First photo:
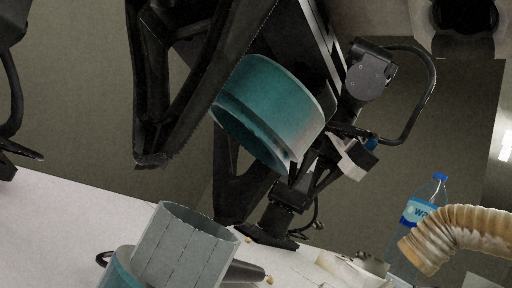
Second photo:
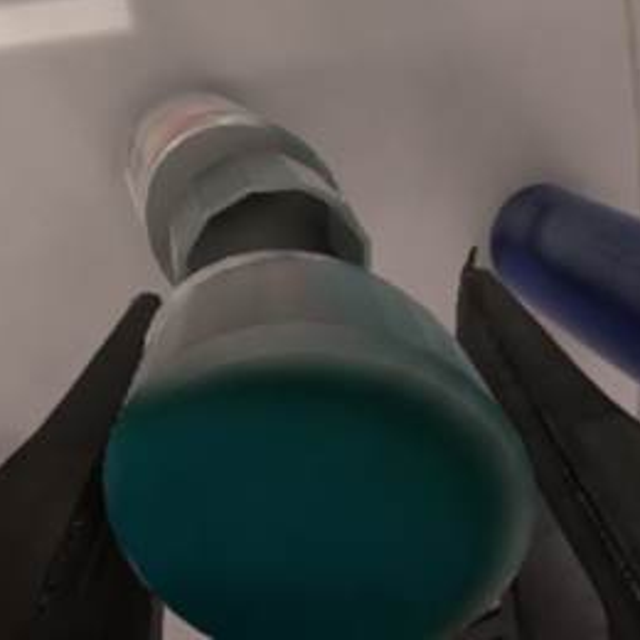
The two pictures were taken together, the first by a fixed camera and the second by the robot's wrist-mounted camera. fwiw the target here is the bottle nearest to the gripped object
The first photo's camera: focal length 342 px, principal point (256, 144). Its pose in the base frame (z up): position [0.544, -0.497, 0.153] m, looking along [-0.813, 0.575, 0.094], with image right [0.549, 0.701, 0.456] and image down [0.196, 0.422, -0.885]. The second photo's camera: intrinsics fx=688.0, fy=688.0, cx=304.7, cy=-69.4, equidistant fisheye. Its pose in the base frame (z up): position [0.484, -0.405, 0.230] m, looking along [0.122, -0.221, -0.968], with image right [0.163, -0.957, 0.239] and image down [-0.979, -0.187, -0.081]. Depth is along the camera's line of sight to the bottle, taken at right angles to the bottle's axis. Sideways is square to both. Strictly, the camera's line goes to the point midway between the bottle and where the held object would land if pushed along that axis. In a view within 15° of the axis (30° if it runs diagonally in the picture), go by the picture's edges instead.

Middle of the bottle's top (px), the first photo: (200, 221)
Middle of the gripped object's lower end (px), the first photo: (242, 136)
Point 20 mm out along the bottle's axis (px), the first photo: (227, 168)
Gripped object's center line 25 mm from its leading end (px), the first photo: (286, 89)
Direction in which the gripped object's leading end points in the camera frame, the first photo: [-0.66, 0.72, -0.20]
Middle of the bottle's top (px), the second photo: (277, 274)
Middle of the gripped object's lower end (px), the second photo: (307, 419)
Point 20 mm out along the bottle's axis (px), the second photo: (309, 333)
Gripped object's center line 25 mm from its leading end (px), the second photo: (300, 557)
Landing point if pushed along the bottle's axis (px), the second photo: (255, 301)
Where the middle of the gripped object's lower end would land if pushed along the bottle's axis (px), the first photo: (200, 218)
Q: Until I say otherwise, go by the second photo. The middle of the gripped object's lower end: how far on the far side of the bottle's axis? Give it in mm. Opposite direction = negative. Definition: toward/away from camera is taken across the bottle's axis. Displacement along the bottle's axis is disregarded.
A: 3.0
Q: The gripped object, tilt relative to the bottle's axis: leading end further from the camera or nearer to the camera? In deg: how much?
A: Further, 11°
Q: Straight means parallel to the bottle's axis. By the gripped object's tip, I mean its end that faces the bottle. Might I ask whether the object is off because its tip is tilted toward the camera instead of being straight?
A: No
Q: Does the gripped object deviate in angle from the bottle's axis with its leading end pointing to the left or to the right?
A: Right
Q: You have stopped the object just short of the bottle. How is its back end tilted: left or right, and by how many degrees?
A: Left, 12°
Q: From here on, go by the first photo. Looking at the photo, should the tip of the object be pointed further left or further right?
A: It should be pointed further right.
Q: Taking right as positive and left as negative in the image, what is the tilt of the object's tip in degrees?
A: -15°
